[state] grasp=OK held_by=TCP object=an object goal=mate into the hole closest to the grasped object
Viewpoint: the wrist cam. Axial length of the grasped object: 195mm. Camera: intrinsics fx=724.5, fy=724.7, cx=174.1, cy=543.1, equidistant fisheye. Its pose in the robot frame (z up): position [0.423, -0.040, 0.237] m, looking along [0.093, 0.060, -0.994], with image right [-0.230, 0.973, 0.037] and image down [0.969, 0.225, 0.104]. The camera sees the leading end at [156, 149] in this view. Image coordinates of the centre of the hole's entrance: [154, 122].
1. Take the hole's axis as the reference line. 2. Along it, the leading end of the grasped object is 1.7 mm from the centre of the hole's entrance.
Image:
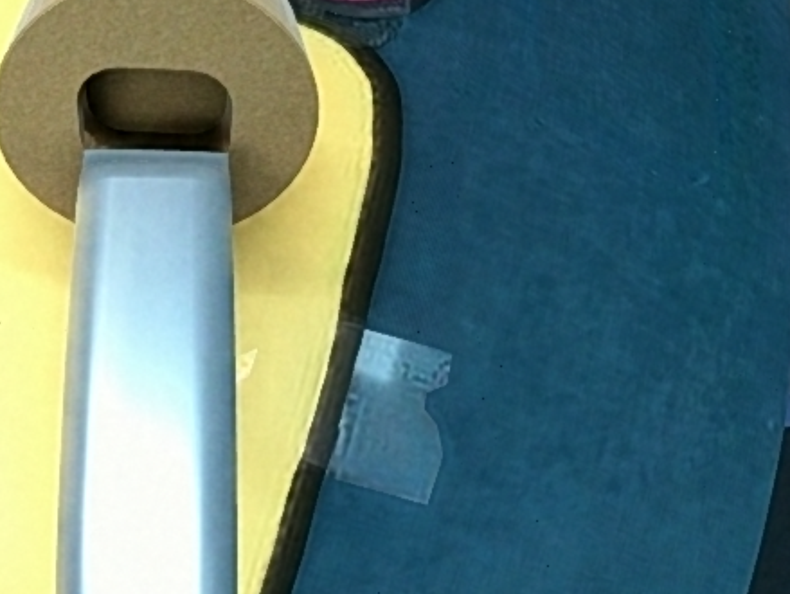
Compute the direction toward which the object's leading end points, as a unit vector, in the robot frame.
[-0.95, -0.21, -0.24]

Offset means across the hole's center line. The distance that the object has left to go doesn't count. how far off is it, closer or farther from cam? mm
farther, 7.5 mm

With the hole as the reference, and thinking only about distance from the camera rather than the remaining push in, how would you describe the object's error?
Further from the camera than the target

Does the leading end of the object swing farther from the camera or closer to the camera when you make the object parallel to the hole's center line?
farther

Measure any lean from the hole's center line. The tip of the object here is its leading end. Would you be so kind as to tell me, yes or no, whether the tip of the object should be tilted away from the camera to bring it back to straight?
Yes

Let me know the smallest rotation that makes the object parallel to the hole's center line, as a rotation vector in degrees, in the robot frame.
[4, -17, 0]
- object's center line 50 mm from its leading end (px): [152, 322]
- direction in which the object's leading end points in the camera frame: [0.01, -0.99, 0.14]
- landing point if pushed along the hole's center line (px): [156, 146]
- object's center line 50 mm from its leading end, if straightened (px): [151, 281]
